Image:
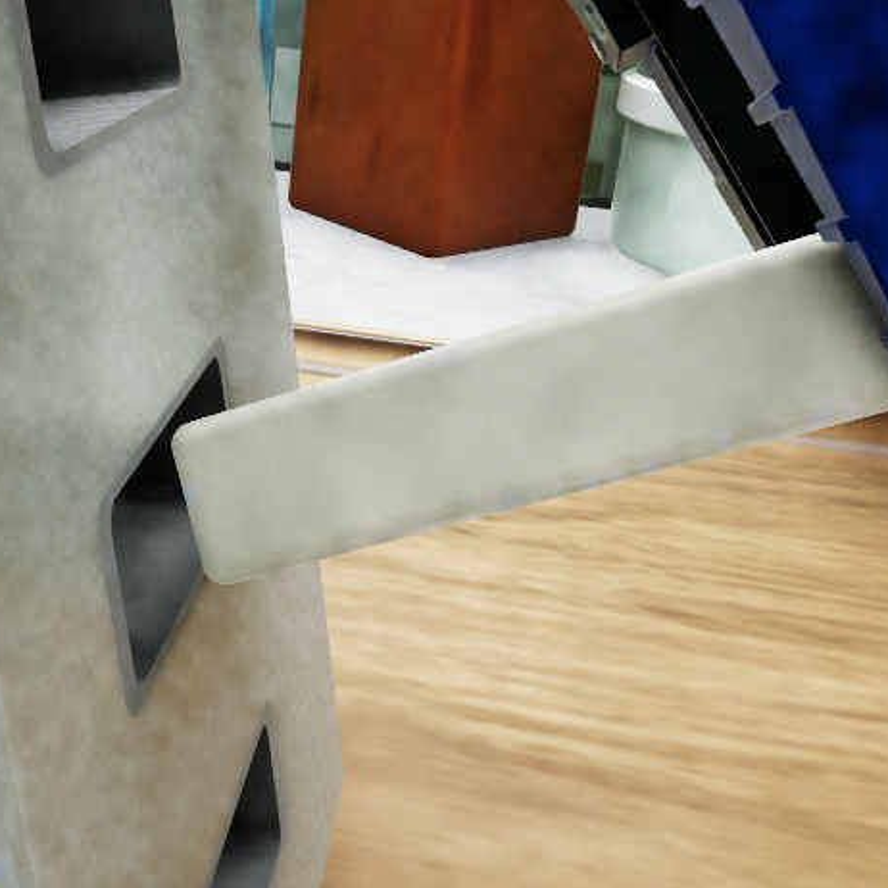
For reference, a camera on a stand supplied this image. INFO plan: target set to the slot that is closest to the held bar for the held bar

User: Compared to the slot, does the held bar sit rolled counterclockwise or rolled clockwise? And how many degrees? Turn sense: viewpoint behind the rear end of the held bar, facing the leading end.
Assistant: Clockwise, 22°
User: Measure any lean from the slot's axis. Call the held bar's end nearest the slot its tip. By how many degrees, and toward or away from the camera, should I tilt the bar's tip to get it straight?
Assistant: 3 degrees, toward the camera.
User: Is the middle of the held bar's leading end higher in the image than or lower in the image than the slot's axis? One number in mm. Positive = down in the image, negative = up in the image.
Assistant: -0.1
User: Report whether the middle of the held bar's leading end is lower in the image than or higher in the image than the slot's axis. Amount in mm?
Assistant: Higher, 0.1 mm
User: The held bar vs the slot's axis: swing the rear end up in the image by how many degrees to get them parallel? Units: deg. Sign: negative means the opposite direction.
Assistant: -14
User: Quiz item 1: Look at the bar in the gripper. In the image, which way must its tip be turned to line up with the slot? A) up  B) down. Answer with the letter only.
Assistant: A
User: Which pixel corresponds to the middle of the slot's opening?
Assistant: (182, 501)
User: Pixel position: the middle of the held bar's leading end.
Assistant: (242, 498)
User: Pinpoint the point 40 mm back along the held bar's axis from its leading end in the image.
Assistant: (759, 352)
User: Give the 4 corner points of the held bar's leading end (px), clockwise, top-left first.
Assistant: (160, 429), (272, 428), (306, 552), (203, 591)
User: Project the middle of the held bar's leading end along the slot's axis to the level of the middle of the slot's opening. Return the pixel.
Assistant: (183, 499)
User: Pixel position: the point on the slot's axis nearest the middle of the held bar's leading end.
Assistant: (241, 500)
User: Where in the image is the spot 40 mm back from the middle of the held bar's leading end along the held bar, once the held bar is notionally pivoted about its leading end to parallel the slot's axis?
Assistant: (783, 487)
